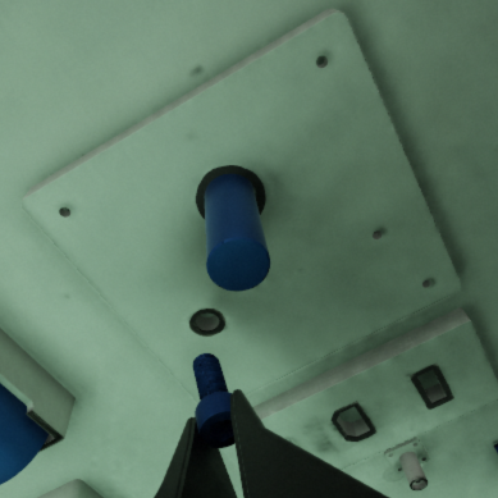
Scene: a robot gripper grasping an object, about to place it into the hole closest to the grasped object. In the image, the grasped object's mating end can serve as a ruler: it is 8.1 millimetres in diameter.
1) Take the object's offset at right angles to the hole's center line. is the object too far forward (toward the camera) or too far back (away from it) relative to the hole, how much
too far forward, 7 mm
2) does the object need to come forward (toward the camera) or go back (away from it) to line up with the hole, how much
back, 7 mm
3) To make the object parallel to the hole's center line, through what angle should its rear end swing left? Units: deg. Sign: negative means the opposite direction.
8
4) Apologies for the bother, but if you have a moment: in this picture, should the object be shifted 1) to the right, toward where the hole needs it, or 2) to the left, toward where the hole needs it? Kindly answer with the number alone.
1
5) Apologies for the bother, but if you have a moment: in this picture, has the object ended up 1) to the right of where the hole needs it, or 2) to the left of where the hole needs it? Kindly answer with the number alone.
2
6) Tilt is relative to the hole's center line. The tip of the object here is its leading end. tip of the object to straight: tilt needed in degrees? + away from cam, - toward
-4°
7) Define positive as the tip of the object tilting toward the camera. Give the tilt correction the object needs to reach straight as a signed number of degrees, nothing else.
4
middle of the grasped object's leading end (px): (205, 363)
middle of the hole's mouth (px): (207, 322)
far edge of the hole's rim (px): (207, 332)
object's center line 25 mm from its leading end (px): (221, 422)
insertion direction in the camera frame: [-0.10, -0.48, 0.87]
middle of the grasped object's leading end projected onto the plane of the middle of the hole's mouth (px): (204, 306)
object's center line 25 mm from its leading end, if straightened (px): (207, 428)
